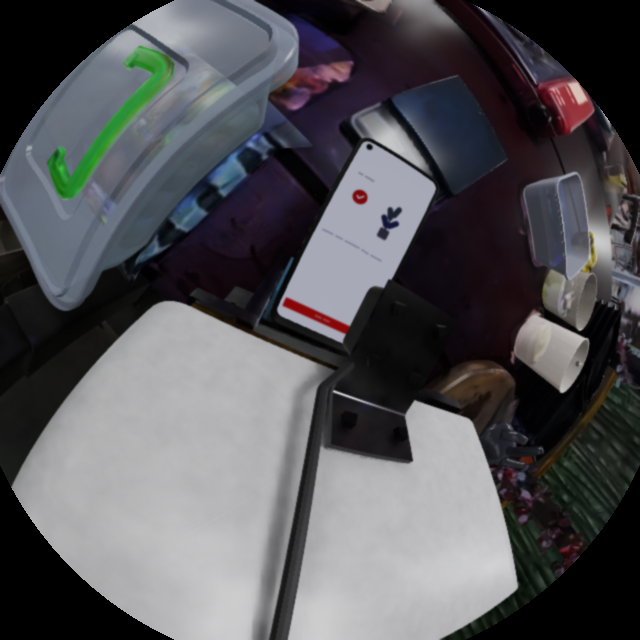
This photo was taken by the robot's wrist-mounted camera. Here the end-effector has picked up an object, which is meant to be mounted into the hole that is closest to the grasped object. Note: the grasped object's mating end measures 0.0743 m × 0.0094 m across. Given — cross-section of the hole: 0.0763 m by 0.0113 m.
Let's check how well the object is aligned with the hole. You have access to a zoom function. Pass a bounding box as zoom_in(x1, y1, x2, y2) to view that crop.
zoom_in(120, 160, 490, 530)
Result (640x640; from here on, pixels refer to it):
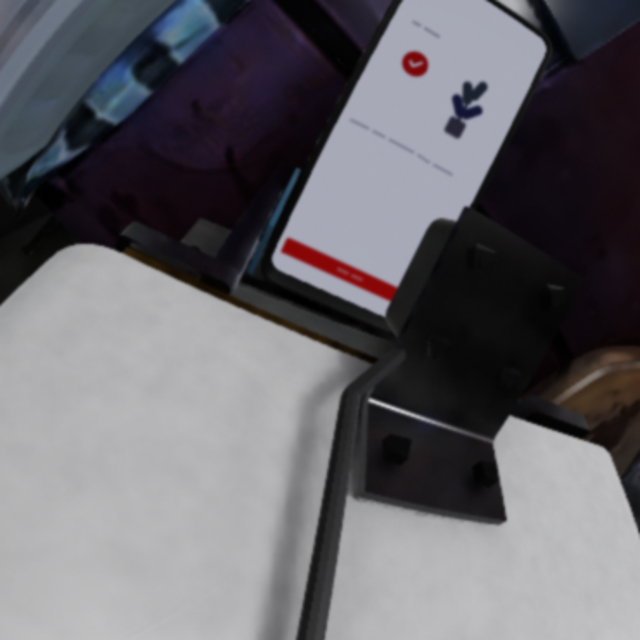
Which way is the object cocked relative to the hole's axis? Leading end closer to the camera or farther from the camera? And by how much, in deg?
closer, 2°
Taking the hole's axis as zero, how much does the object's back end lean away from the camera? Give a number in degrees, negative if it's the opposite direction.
+2
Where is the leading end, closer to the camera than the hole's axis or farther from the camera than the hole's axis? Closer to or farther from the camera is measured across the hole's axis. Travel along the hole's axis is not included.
closer
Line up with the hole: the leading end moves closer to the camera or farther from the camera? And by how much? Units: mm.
farther, 5.3 mm
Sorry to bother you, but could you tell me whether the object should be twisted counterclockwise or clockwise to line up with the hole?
Counterclockwise
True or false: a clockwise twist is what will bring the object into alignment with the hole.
False
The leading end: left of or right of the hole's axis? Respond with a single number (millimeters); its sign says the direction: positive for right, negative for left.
+20.7
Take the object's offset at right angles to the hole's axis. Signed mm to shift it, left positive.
20.7 mm
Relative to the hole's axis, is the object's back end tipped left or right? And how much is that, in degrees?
right, 1°
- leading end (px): (330, 307)
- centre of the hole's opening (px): (286, 295)
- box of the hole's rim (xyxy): [208, 261, 360, 327]
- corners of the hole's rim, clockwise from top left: (212, 261), (356, 317), (360, 327), (208, 269)
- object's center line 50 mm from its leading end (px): (382, 208)
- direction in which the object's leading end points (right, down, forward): [-0.45, 0.86, 0.23]
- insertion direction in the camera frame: [-0.43, 0.86, 0.27]
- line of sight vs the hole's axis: 69°
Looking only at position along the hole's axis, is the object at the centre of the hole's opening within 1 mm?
no
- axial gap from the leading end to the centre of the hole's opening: 5.7 mm
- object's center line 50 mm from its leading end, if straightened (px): (380, 207)
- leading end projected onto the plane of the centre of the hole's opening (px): (325, 318)
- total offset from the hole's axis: 21.4 mm
